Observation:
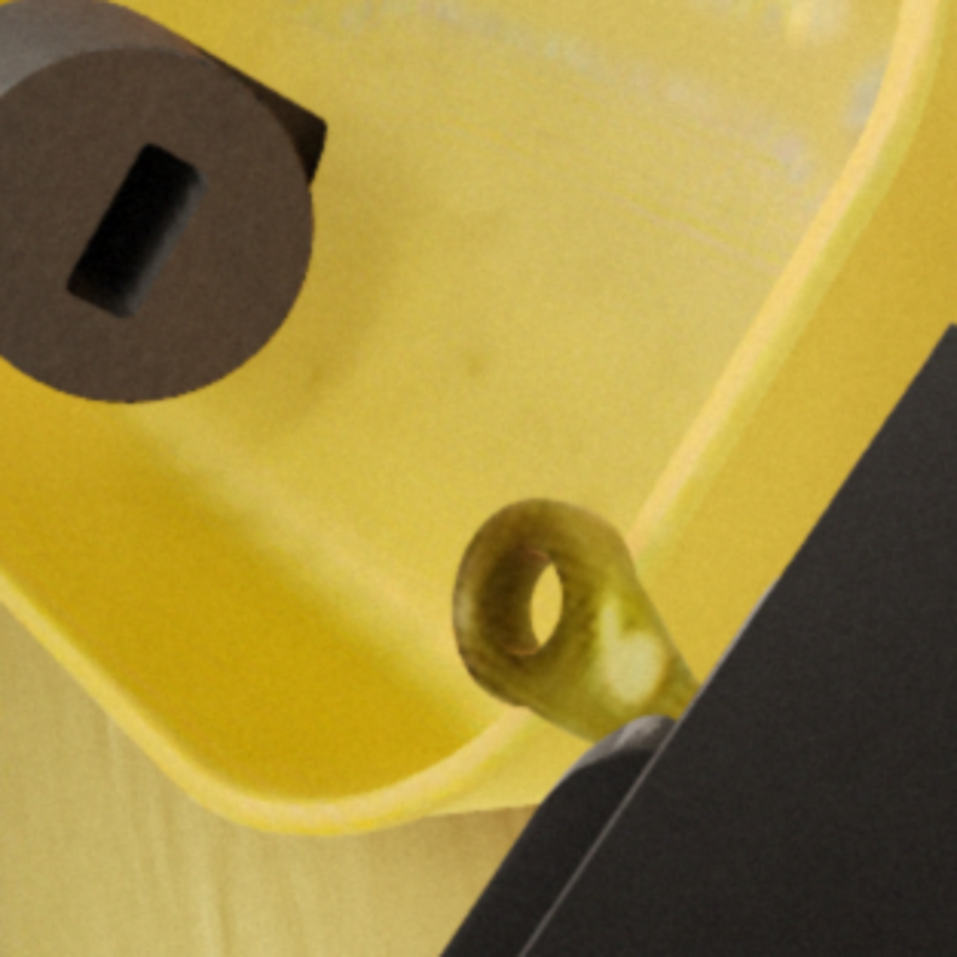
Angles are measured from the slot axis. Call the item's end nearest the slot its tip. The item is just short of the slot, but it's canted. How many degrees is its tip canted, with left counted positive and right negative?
+7°
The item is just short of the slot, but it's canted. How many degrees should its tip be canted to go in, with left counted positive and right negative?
-7°
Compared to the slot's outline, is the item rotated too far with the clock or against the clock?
against
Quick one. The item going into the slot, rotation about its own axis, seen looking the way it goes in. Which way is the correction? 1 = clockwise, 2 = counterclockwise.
1
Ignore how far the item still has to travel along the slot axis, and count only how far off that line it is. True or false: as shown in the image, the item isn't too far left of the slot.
True
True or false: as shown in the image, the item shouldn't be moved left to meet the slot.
False
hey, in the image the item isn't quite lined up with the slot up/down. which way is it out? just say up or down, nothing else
up
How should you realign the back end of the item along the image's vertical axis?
Tilt it up
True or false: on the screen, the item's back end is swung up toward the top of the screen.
False
